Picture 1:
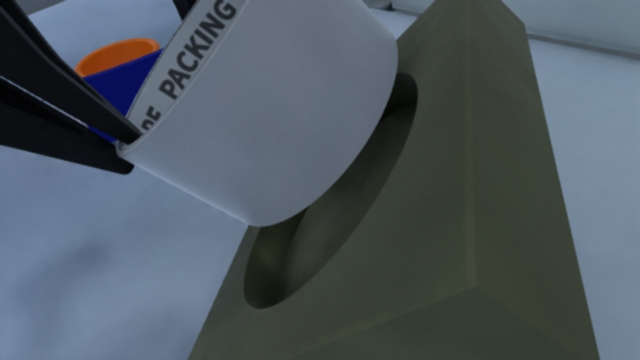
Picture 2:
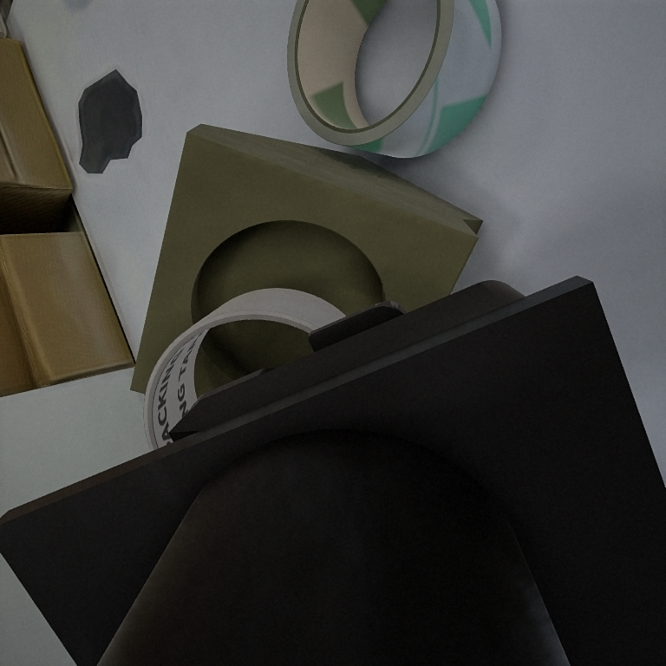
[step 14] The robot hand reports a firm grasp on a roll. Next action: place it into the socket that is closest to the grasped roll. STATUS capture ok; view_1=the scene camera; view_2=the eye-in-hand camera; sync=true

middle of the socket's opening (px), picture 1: [320, 183]
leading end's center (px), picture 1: [304, 120]
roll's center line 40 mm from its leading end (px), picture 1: [209, 49]
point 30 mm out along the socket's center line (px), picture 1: [239, 127]
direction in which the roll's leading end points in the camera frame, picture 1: [0.71, 0.47, 0.52]
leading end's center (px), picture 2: [280, 382]
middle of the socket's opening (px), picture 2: [289, 316]
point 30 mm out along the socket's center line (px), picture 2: [286, 350]
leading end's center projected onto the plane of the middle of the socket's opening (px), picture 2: [281, 368]
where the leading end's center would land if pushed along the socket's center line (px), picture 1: [329, 138]
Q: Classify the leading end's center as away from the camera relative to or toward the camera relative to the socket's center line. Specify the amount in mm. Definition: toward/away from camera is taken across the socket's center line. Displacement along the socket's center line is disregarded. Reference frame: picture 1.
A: away, 22.9 mm
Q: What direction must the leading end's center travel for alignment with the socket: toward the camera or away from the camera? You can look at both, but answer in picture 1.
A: toward
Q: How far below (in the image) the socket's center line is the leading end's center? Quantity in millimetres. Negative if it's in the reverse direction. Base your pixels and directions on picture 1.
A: -14.0
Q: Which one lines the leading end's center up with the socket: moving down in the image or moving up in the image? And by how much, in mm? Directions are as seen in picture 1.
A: down, 14.0 mm
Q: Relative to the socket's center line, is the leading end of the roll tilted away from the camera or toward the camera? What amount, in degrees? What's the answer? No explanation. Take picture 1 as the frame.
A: away, 15°
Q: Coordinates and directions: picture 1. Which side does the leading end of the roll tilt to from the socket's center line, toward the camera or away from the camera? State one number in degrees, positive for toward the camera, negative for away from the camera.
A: -15
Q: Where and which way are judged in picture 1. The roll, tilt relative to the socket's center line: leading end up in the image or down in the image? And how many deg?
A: 0°
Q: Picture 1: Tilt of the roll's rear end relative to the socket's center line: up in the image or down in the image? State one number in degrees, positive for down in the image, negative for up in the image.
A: 0
